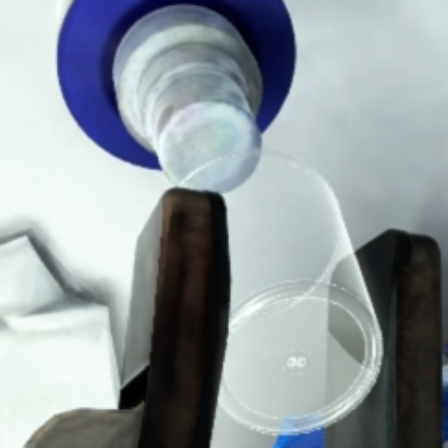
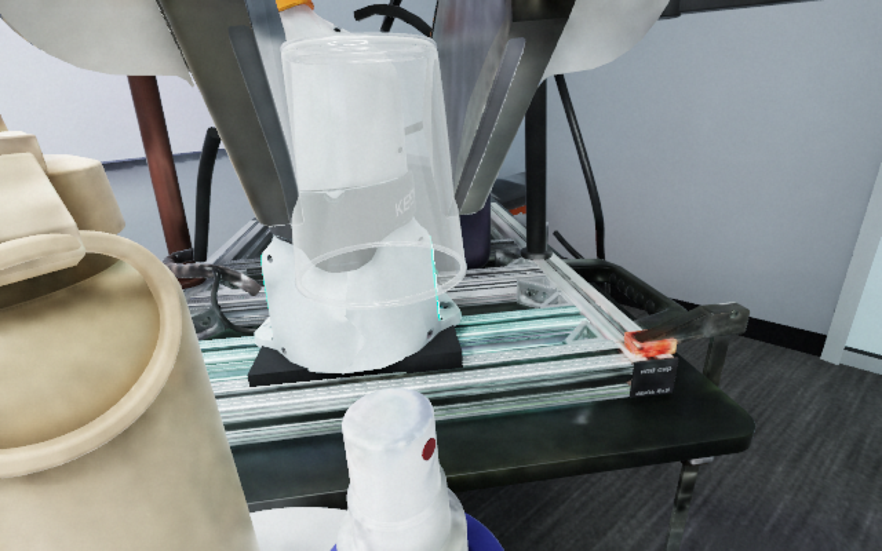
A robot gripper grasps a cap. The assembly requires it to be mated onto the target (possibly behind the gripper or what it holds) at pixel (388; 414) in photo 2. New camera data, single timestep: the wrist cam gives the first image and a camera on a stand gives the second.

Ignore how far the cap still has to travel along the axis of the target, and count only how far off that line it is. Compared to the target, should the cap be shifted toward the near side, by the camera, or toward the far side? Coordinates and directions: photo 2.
Toward the far side, 1.5 mm.

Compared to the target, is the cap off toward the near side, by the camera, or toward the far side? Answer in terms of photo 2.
Toward the near side, 1.5 mm.

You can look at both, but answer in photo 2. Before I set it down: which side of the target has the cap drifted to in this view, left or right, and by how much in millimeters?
Right, 1.8 millimeters

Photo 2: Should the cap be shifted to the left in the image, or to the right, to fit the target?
It should be shifted to the left.

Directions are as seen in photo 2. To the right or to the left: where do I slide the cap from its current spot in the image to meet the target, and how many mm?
To the left, 1.8 mm
